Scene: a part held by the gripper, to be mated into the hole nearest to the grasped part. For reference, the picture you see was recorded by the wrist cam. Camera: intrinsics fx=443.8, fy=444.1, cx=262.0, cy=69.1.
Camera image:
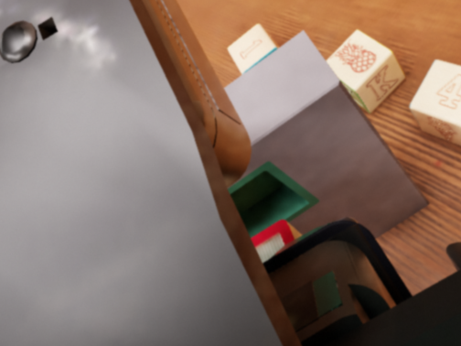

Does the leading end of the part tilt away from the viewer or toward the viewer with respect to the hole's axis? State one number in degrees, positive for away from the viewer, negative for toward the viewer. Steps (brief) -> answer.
Leading end at [266, 254]
10 mm back along its center line: [276, 281]
If it were straight, that would be at [277, 281]
The difference has a component of 0.6 px toward the viewer
At about 1.16 px/mm, that's 0.6 / 1.16 = 0.5 mm
Its tail end leans asin(0.5 / 10) = 3° that way, so its leading end points away from the viewer
Final answer: 3
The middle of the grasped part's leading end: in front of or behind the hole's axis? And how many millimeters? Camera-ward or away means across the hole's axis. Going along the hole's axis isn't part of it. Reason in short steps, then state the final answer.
Leading end at [266, 254], hole at [250, 213]
Gap along the axis ≈ 15.2 mm
Pushed straight in, it lands at [252, 217]
Its miss has a component of 3.7 px away from the viewer
Scale that way ≈ 1.34 px/mm
Offset = 3.7 / 1.34 = 2.8 mm
Final answer: behind, 2.8 mm
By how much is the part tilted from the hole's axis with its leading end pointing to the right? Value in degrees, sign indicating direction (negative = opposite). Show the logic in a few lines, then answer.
Leading end at [266, 254]
10 mm back along its center line: [276, 281]
If it were straight, that would be at [277, 281]
The difference has a component of 0.3 px to the left
At about 3.02 px/mm, that's 0.3 / 3.02 = 0.1 mm
Its tail end leans asin(0.1 / 10) = 1° that way, so its leading end points to the right
Final answer: 1
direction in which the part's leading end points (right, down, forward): [-0.32, -0.59, 0.74]
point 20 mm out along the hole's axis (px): [270, 264]
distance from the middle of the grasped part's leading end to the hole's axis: 2.7 mm
